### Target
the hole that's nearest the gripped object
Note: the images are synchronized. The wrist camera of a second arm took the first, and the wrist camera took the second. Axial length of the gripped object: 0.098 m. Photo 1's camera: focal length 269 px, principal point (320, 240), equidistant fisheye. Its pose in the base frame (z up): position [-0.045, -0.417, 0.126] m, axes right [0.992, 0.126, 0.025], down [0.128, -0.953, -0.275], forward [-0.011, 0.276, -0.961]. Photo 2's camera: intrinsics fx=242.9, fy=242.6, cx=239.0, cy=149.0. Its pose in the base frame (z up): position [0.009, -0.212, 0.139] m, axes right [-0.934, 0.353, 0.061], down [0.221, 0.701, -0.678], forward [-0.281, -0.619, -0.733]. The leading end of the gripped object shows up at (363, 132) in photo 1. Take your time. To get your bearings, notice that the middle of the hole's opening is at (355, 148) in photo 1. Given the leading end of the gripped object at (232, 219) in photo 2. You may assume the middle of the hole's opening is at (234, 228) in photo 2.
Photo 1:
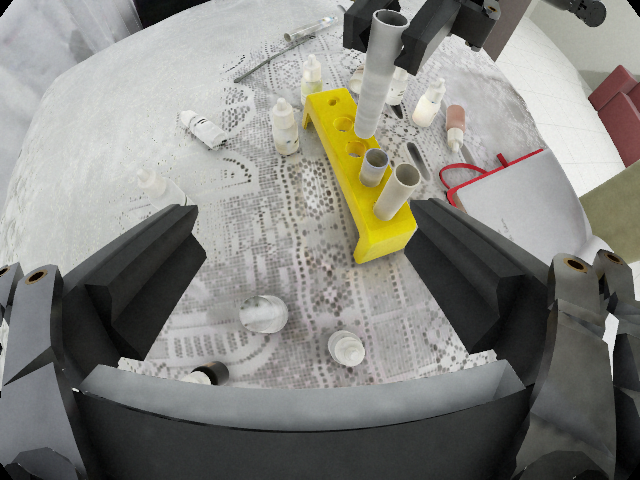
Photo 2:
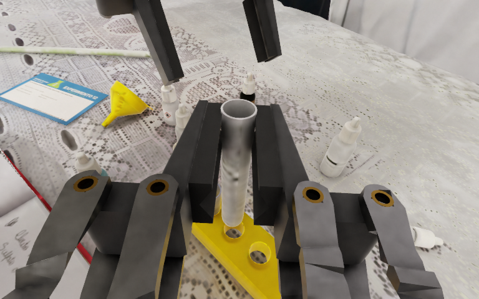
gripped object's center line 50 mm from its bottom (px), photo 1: (375, 85)
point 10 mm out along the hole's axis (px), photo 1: (357, 141)
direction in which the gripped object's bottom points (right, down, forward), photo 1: [0.00, 0.21, 0.98]
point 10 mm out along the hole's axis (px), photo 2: (234, 222)
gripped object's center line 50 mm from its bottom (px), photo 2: (235, 175)
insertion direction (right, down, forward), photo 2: [-0.06, 0.68, 0.73]
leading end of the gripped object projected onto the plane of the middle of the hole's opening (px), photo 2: (231, 231)
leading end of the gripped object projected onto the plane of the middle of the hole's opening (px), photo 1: (359, 148)

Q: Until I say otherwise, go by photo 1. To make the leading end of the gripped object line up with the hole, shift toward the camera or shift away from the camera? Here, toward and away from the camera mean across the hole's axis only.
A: toward

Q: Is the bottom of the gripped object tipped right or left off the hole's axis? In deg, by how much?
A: 0°

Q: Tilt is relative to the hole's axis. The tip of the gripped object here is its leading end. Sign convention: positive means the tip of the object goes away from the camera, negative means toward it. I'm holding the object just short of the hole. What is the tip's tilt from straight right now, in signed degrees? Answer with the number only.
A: 4

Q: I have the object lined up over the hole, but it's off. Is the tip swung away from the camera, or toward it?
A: Away from the camera.

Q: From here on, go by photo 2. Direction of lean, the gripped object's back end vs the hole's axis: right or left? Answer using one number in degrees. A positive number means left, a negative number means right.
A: 1
